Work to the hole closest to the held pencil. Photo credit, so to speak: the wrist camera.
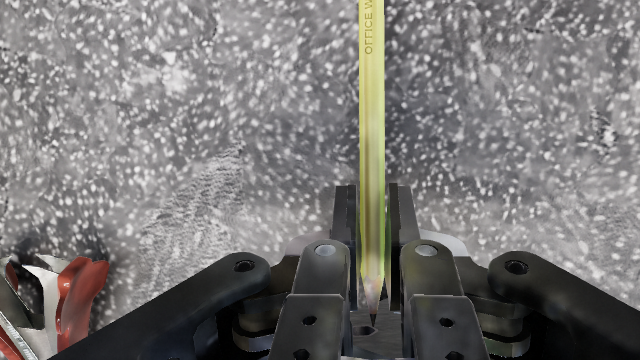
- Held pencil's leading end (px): (373, 326)
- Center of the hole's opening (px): (361, 330)
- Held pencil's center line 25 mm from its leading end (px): (372, 249)
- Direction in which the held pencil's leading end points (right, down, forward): [0.01, 1.00, 0.07]
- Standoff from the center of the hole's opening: 0 mm
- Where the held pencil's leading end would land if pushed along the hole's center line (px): (373, 326)
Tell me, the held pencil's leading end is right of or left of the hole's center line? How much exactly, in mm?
4 mm right
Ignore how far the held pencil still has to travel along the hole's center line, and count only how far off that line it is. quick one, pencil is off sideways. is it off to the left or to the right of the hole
to the right
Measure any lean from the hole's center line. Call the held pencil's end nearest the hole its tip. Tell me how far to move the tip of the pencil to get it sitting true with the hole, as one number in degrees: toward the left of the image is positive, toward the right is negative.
-3.4°
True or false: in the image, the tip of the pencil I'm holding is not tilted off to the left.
False
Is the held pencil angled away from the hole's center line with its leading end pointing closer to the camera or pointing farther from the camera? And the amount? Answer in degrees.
0.3° farther
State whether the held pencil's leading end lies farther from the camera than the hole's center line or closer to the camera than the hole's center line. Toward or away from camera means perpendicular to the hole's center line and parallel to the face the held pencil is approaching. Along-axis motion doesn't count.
Farther
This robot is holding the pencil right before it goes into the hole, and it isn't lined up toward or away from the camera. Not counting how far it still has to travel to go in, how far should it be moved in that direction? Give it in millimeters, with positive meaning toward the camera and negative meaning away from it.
+3 mm
